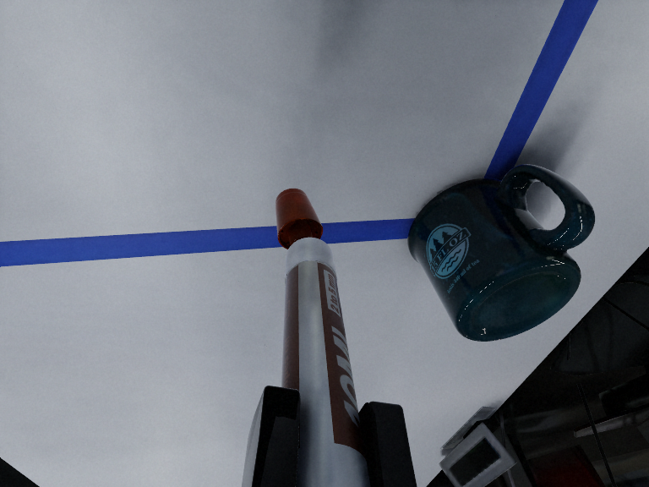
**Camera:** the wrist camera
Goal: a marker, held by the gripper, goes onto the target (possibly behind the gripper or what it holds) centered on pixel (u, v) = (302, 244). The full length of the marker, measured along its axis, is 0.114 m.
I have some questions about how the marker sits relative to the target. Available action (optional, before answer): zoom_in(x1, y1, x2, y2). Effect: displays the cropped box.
zoom_in(250, 200, 400, 350)
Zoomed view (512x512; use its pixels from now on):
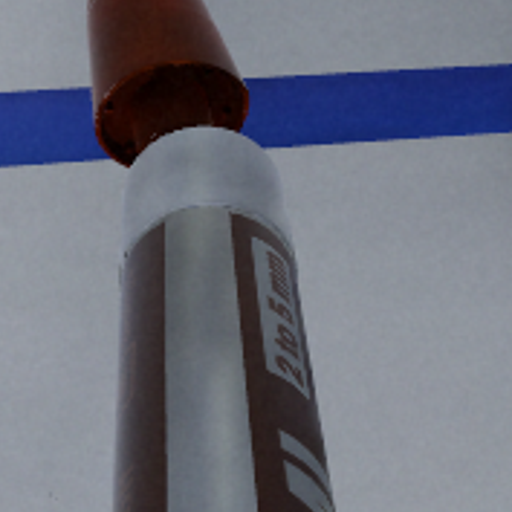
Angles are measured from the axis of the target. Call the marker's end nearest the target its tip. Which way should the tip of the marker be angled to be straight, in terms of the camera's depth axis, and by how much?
Toward the camera, 17°
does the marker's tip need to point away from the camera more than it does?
no
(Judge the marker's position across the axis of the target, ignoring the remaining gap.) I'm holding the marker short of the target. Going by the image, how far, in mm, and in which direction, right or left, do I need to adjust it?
1 mm, left
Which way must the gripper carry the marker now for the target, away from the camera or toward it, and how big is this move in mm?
Away from the camera, 2 mm.
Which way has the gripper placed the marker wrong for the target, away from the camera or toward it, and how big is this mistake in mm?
Toward the camera, 2 mm.
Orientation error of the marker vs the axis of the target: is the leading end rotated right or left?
Right
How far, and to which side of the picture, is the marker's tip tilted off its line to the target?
6° to the right
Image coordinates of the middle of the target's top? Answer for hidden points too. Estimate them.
(178,151)
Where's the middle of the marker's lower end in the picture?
(203,196)
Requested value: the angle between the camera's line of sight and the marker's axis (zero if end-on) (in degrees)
30
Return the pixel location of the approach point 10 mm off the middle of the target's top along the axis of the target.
(194,212)
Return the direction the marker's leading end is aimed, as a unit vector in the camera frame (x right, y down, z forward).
[-0.07, -0.47, 0.88]
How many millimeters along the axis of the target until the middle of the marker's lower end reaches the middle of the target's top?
10 mm
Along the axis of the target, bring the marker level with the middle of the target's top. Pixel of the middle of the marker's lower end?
(188,137)
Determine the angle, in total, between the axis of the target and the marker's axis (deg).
18
